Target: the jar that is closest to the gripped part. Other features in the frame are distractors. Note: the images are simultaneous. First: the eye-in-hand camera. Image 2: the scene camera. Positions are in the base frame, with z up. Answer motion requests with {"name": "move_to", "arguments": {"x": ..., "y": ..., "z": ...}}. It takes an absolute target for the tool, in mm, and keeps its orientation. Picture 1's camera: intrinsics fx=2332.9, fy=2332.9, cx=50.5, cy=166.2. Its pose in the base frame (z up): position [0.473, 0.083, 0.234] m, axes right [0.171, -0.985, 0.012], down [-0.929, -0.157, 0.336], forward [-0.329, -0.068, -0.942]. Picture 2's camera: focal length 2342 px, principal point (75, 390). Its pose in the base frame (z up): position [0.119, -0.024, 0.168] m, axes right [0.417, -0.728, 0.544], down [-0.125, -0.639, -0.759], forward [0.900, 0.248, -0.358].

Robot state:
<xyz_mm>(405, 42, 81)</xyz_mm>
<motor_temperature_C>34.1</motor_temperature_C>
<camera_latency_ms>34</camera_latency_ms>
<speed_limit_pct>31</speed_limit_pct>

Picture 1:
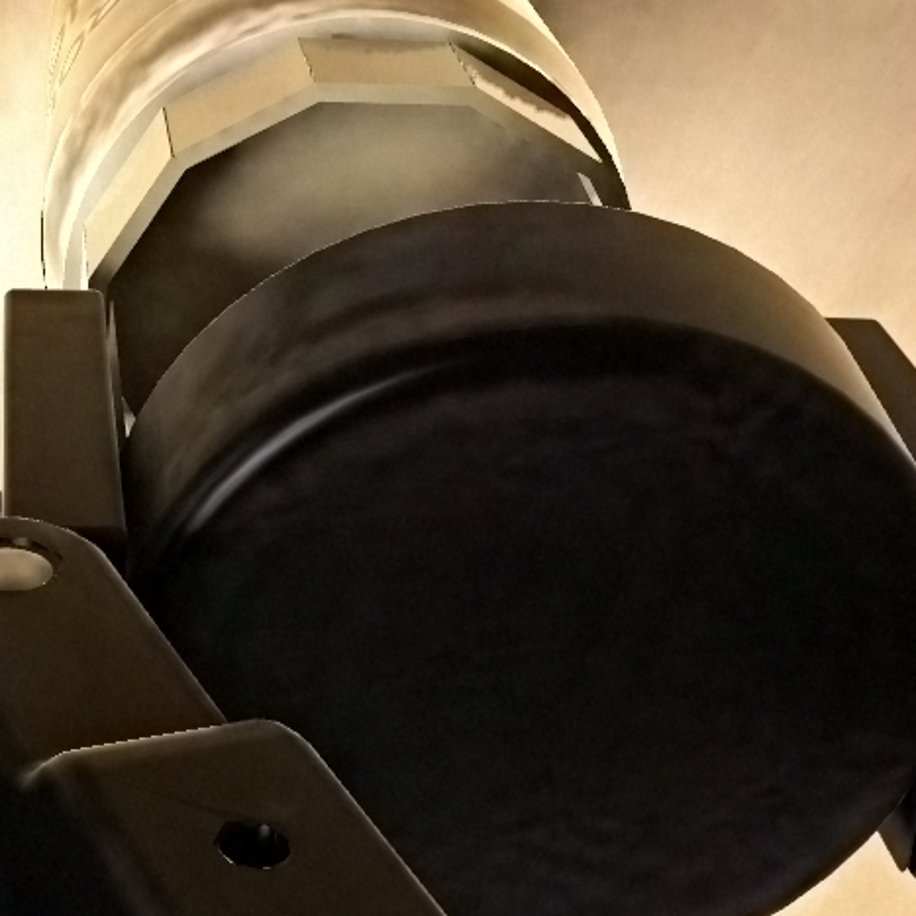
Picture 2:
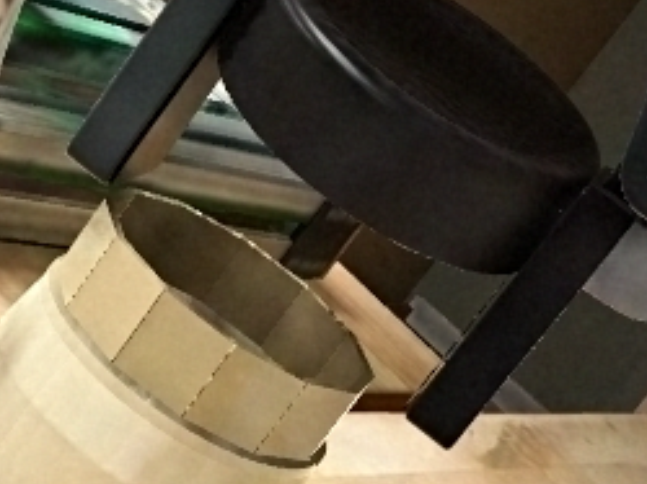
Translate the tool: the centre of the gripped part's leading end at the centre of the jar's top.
{"name": "move_to", "arguments": {"x": 405, "y": 46, "z": 56}}
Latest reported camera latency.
34 ms
